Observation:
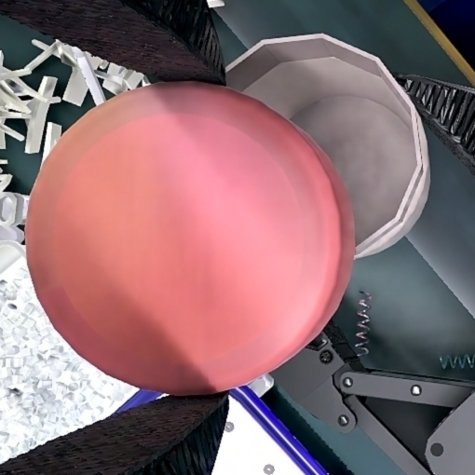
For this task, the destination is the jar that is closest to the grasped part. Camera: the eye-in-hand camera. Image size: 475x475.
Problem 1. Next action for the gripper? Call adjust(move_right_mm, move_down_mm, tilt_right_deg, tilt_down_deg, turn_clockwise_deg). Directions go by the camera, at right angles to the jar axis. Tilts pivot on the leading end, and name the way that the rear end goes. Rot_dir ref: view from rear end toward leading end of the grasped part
adjust(21.9, -28.5, 2, 0, 0)
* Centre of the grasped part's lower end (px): (217,239)
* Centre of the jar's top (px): (307,148)
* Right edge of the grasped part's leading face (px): (356,239)
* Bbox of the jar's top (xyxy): [192, 35, 419, 261]
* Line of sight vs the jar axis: 12°
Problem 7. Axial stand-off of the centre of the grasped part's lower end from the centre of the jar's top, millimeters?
Hard to tell when looking along the axis: roughly 13 to 37 mm. A look from the side would help.
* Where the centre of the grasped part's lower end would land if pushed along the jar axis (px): (237,239)
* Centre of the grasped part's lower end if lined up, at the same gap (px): (294,139)
